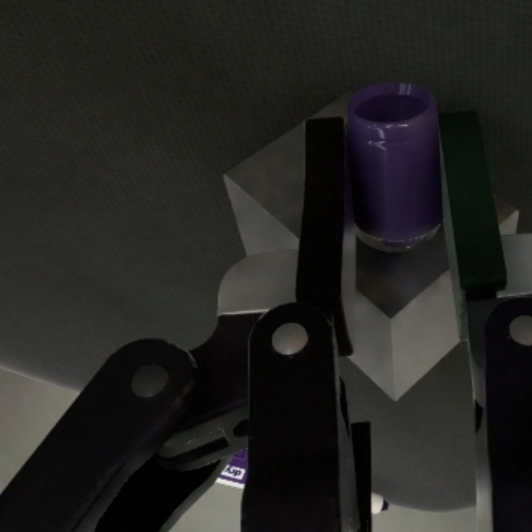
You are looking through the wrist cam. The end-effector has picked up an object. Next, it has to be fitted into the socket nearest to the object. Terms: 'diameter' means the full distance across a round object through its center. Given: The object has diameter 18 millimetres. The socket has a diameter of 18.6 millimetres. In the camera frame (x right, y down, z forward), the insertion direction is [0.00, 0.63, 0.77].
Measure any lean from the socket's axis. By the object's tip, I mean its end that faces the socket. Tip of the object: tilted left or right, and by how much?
Right by 1.7°
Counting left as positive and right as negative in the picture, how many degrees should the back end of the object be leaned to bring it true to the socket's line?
-1.7°
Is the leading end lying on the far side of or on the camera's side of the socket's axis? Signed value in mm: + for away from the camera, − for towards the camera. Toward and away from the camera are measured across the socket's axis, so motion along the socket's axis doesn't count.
-7.5
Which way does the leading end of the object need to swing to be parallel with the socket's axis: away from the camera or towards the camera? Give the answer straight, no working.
away
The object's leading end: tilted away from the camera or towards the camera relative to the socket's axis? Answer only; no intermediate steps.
towards
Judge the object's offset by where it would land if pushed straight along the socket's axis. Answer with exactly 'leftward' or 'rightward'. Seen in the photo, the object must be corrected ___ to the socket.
leftward
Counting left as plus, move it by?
0.8 mm
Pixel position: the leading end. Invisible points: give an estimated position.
[400, 234]
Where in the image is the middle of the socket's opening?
[396, 215]
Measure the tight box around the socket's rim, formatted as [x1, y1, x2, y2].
[350, 181, 441, 252]
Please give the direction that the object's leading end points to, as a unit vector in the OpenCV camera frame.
[0.04, 0.80, 0.59]
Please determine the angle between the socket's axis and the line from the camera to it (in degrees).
38.1°
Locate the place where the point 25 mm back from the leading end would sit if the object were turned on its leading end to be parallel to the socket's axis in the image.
[397, 147]
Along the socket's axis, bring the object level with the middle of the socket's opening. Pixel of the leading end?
[400, 244]
